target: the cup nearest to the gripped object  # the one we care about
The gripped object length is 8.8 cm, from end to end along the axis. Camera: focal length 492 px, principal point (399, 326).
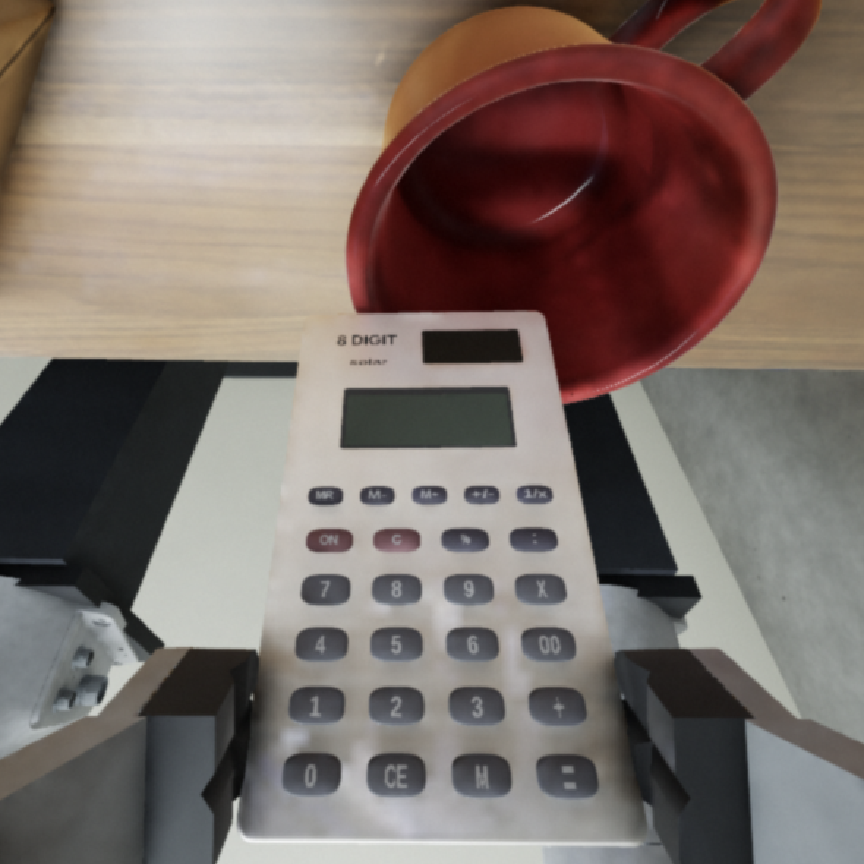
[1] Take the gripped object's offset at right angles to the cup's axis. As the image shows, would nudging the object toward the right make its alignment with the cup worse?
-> No

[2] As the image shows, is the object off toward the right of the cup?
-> No

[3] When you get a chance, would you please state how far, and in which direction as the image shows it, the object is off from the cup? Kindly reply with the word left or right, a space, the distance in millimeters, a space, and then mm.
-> left 29.0 mm

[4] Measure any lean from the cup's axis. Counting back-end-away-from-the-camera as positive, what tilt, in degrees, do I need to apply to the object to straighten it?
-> -14 degrees

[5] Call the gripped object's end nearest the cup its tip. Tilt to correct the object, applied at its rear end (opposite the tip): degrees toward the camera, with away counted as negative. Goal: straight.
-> 14°

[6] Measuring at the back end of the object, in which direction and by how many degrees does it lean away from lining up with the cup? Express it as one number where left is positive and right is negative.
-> +4°

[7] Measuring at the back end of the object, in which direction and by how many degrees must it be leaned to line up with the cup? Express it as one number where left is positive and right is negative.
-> -4°

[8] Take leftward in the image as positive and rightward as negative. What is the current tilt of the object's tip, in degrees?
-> -4°

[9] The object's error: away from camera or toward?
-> Away from the camera.

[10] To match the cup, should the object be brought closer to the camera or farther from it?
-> Closer
